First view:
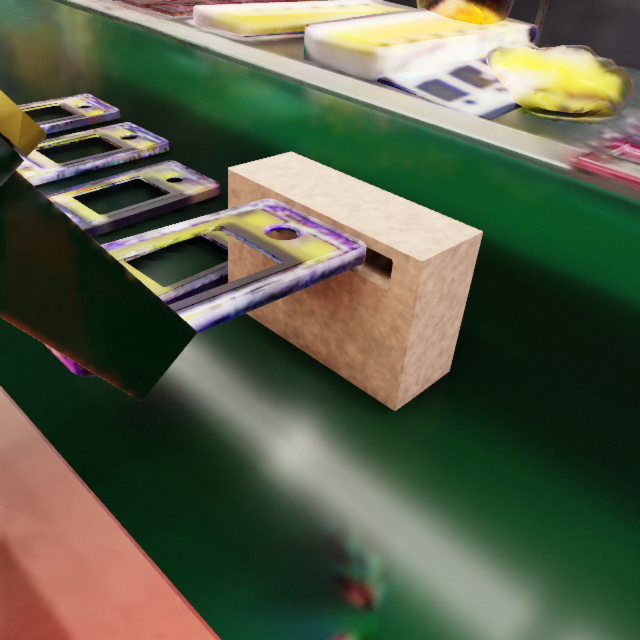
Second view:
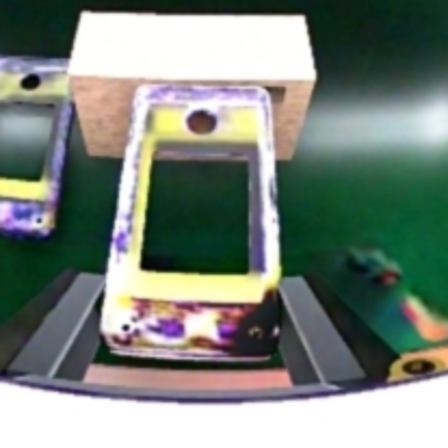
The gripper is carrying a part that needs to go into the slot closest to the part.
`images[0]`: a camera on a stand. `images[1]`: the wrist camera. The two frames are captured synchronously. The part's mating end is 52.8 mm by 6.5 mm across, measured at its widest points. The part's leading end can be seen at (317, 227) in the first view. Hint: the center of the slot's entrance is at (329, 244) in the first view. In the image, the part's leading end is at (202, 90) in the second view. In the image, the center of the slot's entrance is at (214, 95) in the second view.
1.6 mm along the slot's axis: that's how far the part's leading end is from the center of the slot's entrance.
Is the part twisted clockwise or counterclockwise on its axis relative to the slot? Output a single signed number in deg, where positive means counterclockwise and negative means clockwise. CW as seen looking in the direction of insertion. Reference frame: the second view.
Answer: 1
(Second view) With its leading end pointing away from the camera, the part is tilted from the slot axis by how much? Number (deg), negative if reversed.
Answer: 1
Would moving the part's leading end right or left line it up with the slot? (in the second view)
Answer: right
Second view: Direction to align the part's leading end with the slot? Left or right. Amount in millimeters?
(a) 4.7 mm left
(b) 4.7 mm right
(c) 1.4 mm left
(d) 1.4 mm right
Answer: b
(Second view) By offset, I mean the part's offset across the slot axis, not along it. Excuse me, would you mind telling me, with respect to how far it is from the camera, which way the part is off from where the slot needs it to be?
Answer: Too near the camera
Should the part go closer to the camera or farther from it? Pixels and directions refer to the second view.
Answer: Farther
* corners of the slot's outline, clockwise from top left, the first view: (276, 202), (393, 260), (388, 290), (275, 230)
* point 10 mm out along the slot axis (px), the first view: (310, 251)
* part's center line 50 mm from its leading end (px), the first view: (203, 265)
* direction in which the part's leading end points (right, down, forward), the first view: [0.72, -0.33, 0.61]
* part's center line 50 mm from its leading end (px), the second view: (197, 202)
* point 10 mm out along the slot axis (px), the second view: (214, 115)
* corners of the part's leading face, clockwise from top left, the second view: (139, 83), (266, 86), (264, 96), (141, 92)
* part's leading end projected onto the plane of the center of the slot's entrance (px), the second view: (202, 87)
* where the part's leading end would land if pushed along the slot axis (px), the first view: (321, 226)
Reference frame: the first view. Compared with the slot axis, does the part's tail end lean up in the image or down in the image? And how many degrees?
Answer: up, 1°
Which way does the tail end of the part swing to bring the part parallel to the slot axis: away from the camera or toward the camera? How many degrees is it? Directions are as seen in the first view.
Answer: toward, 1°
